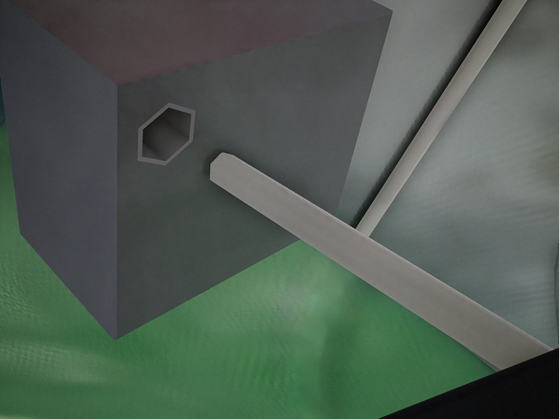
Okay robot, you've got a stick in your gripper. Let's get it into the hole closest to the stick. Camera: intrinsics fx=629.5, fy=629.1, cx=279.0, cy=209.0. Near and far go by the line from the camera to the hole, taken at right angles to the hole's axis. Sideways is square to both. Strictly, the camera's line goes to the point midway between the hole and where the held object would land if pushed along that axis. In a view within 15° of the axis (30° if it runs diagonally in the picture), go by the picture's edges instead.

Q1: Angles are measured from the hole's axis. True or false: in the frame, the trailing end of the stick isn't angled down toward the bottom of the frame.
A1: True
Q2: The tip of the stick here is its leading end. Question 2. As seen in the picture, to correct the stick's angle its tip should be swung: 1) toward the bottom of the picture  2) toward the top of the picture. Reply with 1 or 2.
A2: 2
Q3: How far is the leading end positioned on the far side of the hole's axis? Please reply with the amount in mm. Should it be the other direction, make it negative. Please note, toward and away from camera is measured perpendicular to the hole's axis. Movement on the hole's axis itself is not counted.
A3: 9.0
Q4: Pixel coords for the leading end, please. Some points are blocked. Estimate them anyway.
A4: (219, 166)
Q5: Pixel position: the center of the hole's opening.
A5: (167, 135)
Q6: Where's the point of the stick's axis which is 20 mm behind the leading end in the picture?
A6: (349, 247)
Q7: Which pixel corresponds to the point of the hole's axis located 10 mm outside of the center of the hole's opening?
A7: (226, 182)
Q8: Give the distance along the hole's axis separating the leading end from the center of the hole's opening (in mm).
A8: 1.6
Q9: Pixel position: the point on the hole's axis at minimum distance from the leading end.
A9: (175, 142)
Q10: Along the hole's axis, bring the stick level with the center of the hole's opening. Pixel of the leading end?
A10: (211, 159)
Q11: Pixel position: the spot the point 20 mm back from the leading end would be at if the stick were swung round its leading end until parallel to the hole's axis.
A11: (342, 261)
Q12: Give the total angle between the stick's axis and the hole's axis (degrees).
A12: 5
